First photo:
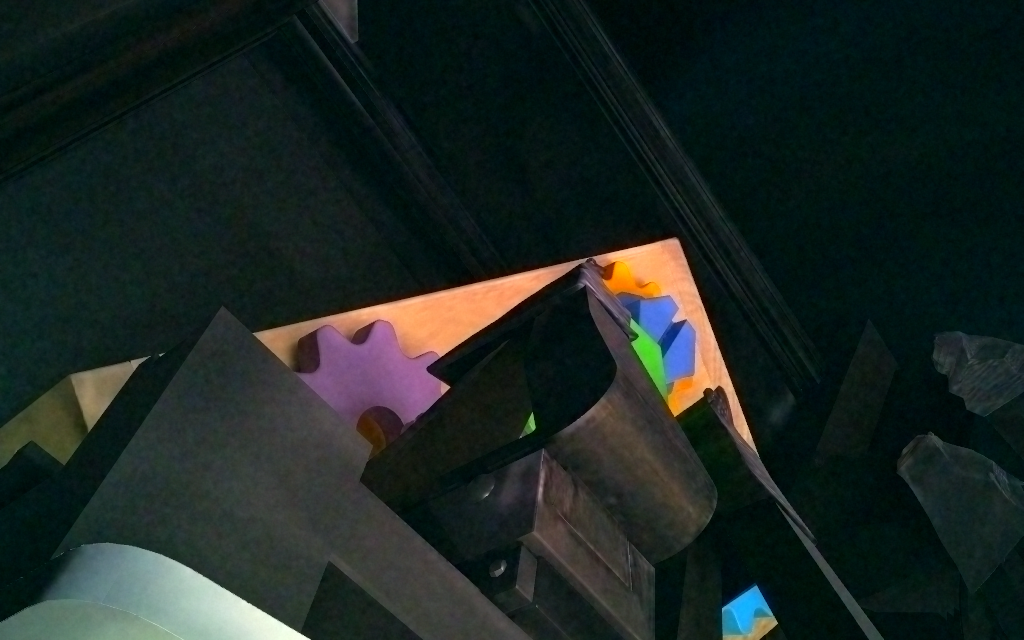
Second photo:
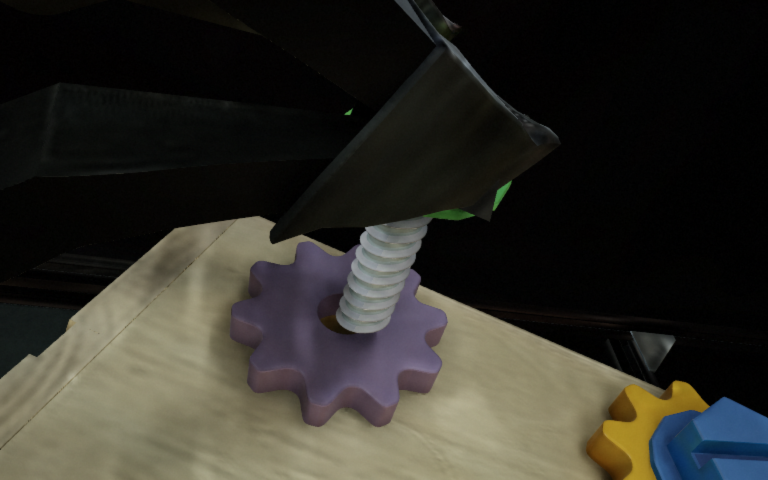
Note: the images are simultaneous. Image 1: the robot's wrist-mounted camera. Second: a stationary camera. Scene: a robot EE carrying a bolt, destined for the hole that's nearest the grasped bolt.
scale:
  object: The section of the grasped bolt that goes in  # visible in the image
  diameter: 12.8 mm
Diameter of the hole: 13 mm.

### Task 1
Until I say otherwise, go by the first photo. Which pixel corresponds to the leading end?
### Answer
x=417, y=445
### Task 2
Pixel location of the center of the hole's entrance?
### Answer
x=382, y=435
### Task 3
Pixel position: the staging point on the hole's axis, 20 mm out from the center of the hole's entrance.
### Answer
x=437, y=415
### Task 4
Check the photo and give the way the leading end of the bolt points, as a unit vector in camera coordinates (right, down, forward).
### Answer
[-0.69, 0.29, 0.66]
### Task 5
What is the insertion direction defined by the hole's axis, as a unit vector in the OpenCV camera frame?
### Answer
[-0.66, 0.29, 0.70]
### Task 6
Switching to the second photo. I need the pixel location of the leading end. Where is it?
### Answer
x=358, y=320
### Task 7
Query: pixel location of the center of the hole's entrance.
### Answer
x=344, y=313
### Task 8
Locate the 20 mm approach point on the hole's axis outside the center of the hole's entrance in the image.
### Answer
x=359, y=253
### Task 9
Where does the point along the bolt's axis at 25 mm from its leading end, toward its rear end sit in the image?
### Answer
x=386, y=243
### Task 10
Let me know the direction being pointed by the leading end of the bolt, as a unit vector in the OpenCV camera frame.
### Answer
[-0.26, 0.72, 0.64]
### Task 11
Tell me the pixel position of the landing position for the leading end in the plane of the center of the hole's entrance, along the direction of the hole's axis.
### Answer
x=354, y=333
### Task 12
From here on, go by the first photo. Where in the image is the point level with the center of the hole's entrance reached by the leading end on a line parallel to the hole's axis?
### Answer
x=405, y=449
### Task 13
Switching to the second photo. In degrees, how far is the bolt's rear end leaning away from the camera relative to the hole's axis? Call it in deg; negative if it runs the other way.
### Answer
-0.6
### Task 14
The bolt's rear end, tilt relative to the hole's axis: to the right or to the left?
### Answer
right
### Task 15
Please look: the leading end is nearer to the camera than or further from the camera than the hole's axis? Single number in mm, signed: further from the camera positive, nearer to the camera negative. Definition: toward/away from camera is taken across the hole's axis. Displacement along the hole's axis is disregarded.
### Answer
-5
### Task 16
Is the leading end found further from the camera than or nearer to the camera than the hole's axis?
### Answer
nearer
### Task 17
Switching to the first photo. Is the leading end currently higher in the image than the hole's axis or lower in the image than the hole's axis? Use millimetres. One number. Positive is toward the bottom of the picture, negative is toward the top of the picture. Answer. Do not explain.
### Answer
+4
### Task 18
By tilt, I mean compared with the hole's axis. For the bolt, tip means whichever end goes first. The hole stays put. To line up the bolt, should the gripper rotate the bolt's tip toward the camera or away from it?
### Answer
Rotate the tip 2.7° away from the camera.
